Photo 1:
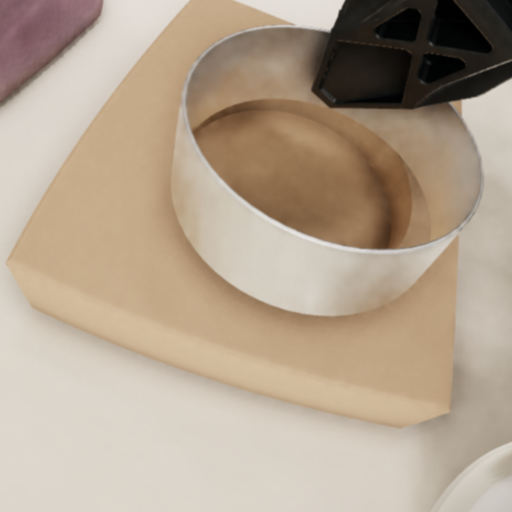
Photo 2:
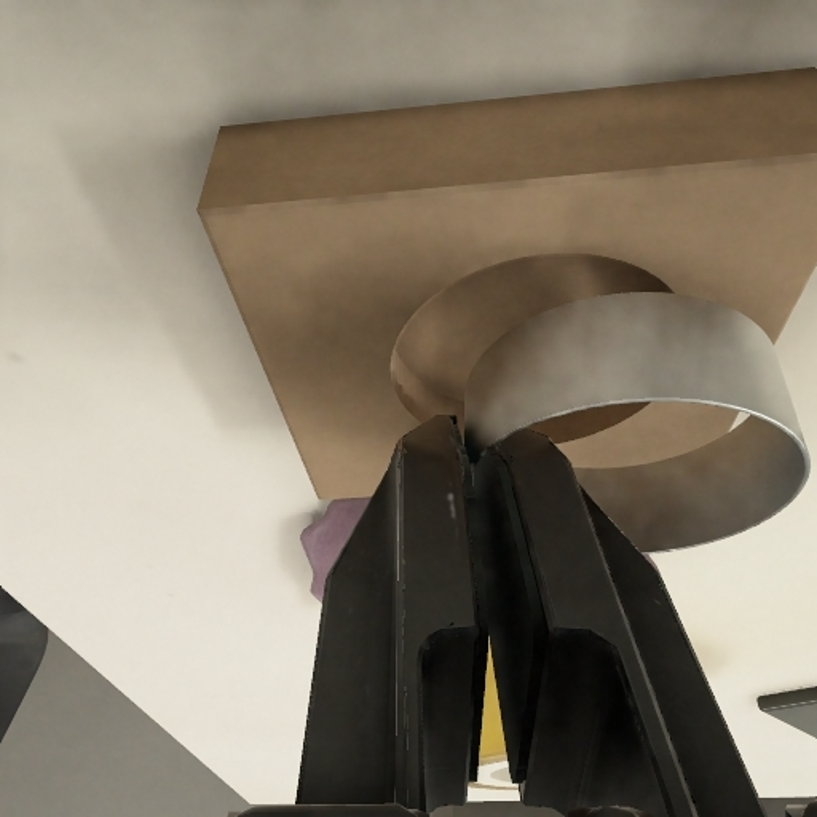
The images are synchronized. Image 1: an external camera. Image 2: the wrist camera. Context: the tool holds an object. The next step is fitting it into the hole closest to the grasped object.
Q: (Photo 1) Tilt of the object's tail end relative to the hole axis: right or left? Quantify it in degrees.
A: Left, 2°
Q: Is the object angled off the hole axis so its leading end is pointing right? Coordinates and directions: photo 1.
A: Yes
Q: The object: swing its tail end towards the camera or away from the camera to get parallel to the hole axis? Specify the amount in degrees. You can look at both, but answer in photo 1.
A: Towards, 5°
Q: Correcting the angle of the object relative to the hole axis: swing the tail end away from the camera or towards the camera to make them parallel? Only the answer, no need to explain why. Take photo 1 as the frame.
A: Towards
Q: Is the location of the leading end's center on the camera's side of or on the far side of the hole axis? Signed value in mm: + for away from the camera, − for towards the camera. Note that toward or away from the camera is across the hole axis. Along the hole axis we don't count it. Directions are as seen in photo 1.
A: -10.5
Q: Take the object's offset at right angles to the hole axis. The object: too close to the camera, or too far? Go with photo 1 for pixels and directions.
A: Too close
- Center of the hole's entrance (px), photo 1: (298, 168)
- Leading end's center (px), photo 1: (310, 189)
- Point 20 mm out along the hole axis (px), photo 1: (332, 99)
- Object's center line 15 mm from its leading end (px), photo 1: (339, 126)
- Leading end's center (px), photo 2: (612, 396)
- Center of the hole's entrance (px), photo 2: (536, 368)
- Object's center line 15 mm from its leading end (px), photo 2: (624, 479)
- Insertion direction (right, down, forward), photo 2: [-0.02, -0.80, 0.60]
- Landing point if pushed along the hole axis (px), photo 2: (602, 354)
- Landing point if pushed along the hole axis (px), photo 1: (296, 215)
